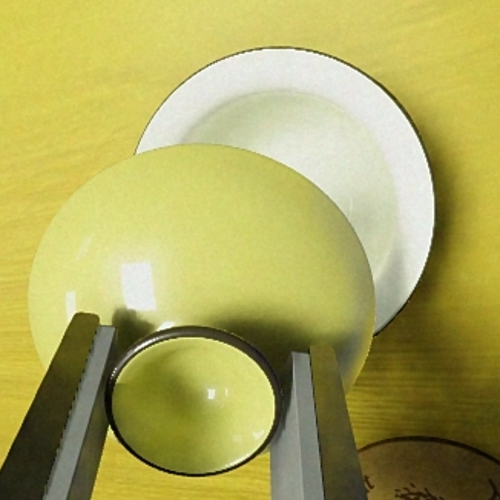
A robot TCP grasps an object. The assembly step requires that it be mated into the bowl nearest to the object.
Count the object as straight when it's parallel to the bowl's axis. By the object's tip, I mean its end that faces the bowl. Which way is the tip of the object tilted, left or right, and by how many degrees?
Left, 20 degrees
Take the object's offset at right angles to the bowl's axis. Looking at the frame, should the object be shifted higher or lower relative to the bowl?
Higher
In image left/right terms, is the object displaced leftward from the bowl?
Yes
